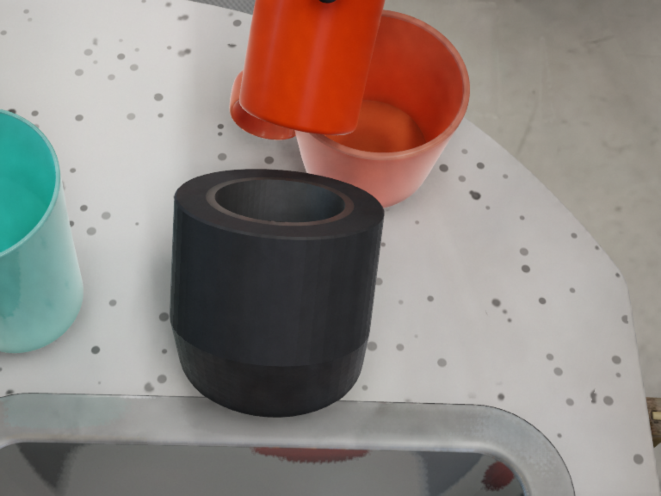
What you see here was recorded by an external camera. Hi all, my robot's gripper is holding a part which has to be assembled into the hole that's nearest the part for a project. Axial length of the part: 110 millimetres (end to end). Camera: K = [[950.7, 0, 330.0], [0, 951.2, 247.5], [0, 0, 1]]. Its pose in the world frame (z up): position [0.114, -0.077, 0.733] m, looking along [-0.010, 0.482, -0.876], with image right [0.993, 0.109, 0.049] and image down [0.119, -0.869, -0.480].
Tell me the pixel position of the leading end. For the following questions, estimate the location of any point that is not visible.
(297, 118)
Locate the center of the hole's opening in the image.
(280, 199)
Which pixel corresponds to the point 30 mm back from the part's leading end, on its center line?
(320, 12)
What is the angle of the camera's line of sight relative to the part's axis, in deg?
78 degrees
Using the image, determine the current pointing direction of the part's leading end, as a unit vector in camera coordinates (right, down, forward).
[-0.23, 0.91, 0.33]
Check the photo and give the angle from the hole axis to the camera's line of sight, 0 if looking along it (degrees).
71 degrees
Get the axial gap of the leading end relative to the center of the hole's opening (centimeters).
1.9 cm
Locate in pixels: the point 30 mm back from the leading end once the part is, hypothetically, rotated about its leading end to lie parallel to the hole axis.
(306, 9)
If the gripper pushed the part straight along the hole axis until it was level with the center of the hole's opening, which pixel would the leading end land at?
(291, 182)
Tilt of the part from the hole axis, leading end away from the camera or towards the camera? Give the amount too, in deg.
towards, 1 degree
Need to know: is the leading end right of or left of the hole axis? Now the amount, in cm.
right, 0.3 cm
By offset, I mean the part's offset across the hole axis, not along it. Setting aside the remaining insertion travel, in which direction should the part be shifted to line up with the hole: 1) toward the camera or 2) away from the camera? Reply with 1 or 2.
1
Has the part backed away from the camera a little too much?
Yes
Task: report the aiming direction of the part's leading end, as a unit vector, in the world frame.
[-0.12, -0.66, -0.74]
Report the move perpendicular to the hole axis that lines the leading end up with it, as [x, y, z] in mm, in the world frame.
[-1.5, -13.0, 10.9]
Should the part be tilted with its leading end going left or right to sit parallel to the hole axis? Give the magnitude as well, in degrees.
right, 8 degrees
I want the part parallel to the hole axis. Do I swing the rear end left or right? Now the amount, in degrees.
left, 8 degrees
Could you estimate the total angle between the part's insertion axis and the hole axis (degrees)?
8 degrees
